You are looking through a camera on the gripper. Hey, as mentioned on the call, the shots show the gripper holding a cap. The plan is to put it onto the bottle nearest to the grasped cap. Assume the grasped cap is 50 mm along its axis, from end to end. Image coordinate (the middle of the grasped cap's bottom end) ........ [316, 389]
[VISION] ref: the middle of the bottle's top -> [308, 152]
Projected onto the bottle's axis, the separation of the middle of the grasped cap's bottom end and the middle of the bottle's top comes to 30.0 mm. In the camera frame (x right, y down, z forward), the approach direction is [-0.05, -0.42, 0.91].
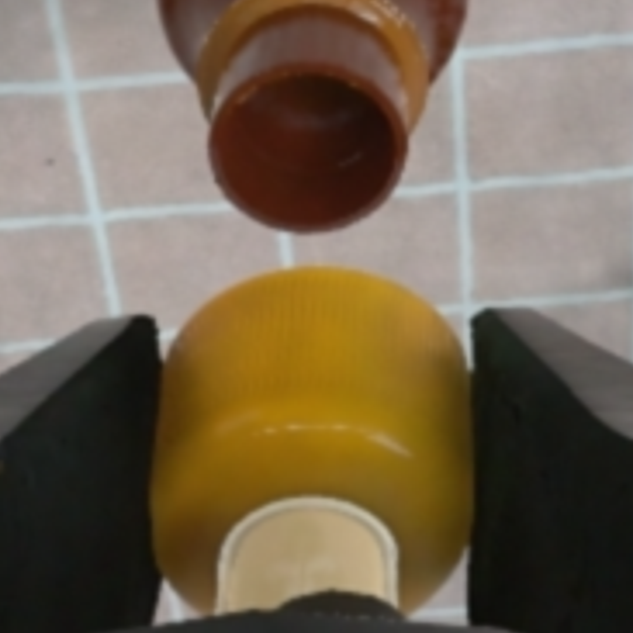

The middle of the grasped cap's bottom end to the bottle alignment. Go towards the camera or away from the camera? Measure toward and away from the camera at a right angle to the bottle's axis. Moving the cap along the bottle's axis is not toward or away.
towards
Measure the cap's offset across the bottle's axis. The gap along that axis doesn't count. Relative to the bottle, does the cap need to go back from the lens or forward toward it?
Forward toward the lens, 11 mm.
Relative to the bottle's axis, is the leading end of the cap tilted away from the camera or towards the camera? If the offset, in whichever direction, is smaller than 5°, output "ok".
ok
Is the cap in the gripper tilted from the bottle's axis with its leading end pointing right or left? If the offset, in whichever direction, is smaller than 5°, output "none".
none
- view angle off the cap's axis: 42°
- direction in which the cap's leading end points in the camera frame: [-0.05, -0.43, 0.90]
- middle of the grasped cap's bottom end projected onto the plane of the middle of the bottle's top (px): [319, 224]
